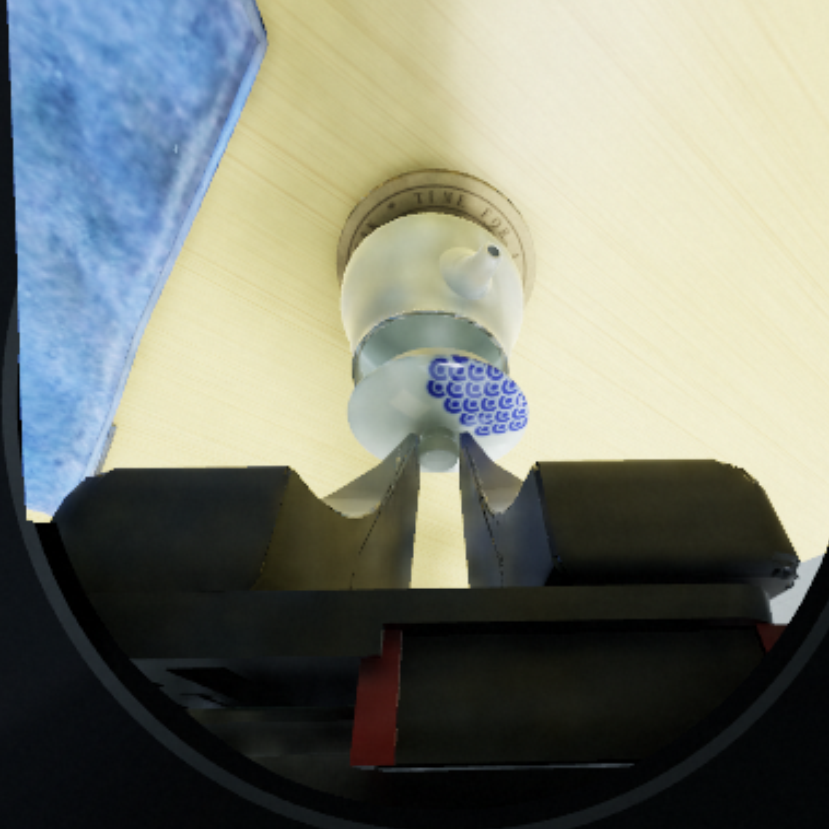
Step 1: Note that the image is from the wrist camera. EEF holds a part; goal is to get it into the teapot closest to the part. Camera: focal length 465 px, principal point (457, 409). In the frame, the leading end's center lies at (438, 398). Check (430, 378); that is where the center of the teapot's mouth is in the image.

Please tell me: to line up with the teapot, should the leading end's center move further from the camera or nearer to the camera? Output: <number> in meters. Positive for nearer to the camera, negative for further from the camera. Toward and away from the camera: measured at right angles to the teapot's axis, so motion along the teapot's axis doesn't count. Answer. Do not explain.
-0.0035
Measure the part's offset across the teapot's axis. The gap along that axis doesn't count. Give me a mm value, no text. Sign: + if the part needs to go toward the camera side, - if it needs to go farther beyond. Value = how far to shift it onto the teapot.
-3.5
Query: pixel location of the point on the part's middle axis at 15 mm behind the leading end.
(438, 430)
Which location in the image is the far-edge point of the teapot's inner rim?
(430, 429)
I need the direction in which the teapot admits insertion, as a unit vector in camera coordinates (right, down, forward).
[-0.02, -0.70, 0.72]
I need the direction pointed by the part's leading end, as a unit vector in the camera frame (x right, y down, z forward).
[-0.01, -0.75, 0.66]
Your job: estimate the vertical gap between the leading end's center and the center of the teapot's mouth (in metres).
0.0154
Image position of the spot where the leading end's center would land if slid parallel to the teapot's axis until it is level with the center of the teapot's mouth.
(439, 371)
